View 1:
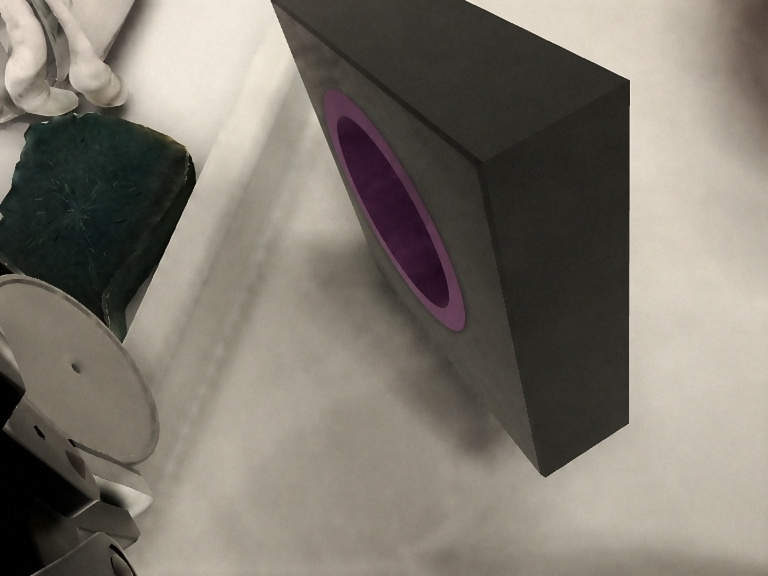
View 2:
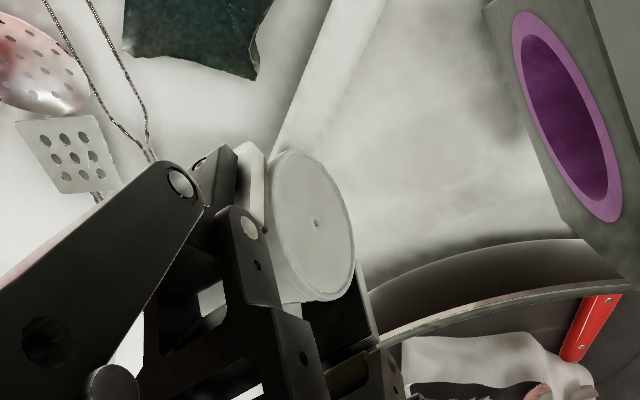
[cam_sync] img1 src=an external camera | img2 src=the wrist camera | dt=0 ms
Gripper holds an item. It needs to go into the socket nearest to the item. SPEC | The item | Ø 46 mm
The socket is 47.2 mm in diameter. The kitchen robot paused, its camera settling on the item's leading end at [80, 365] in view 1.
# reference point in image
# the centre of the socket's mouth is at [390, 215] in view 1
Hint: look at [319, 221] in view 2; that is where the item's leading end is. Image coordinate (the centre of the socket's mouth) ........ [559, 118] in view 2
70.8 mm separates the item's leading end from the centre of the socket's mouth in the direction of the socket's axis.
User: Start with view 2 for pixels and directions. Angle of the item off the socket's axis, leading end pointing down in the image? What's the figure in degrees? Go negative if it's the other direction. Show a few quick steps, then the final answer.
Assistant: Leading end at [319, 221]
10 mm back along its center line: [291, 230]
If it were straight, that would be at [290, 233]
The difference has a component of 2.8 px up in the image
At about 3.29 px/mm, that's 2.8 / 3.29 = 0.9 mm
Its back end leans asin(0.9 / 10) = 5° that way, so its leading end points down in the image
Answer: +5
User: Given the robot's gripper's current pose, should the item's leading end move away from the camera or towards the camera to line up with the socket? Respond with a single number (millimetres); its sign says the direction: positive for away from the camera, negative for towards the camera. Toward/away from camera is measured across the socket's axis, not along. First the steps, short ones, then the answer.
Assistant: View 2: leading end at [319, 221], socket at [559, 118]
View 1: leading end at [80, 365], socket at [390, 215]
Let g be the gap along the axis, d the offset away from view 2's camera, and s the offset downward in view 2
s ≈ 0.6 mm
In view 2 it looks 67.7 mm out along the axis: 0.97 g + 0.23 d = 67.7
In view 1 it looks -4.1 mm across the axis (down is positive): 0.89 d + 0.45 s = -4.1
Solving: g = 71.0 mm, d = -4.9 mm
Answer: +4.9
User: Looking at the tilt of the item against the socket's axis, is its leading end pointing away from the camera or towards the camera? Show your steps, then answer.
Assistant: If it were straight, the item would be seen about 107° from end-on
It's seen about 117° from end-on
Its back end leans 117 - 107 = 10° away from the camera, so its leading end points towards the camera
Answer: towards
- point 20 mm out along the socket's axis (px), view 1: [311, 259]
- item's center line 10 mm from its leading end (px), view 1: [41, 394]
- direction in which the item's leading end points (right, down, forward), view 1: [0.80, -0.59, -0.03]
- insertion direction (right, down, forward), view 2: [0.88, -0.38, -0.27]
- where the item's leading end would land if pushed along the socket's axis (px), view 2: [565, 118]
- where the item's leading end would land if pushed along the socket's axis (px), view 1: [383, 197]
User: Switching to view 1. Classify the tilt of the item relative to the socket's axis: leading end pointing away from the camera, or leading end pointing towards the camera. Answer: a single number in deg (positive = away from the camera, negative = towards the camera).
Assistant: -9
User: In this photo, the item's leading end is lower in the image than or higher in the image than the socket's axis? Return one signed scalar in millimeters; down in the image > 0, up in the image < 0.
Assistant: -4.1
